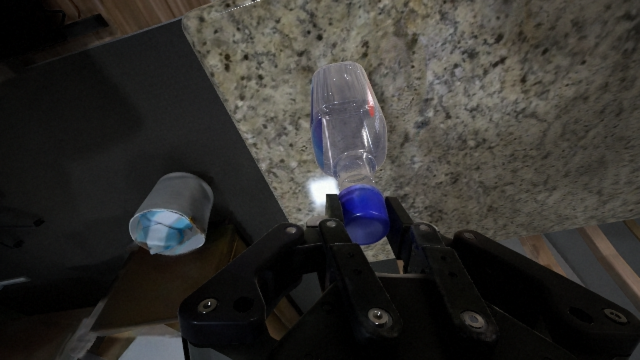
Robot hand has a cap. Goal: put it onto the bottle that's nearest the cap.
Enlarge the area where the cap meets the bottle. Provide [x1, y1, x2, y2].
[300, 140, 410, 250]
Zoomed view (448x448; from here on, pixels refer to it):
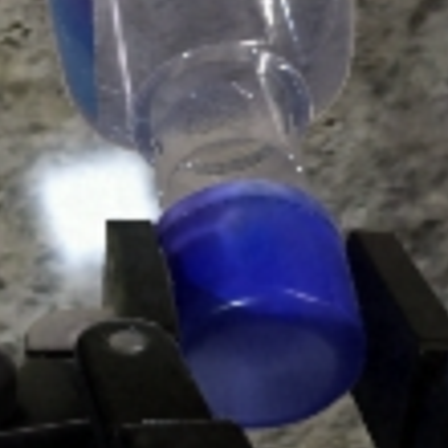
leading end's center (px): (241, 253)
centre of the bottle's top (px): (232, 190)
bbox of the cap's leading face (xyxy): [143, 178, 341, 320]
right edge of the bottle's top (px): (308, 178)
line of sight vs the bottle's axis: 42.8°
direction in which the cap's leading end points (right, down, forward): [0.00, -0.64, 0.77]
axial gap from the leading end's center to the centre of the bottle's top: 17.0 mm
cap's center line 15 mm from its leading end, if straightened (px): (254, 327)
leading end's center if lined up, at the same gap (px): (245, 263)
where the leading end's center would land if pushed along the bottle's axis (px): (229, 181)
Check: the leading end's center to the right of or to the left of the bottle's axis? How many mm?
0.3 mm left
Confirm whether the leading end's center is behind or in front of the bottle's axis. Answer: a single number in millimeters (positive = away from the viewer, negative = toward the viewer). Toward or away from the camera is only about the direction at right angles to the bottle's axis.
-2.4
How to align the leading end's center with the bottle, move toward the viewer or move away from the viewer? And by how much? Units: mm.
2.4 mm away
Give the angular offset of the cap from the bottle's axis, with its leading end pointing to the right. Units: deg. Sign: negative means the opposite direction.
0.4
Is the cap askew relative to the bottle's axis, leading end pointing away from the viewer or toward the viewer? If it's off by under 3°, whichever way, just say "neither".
neither
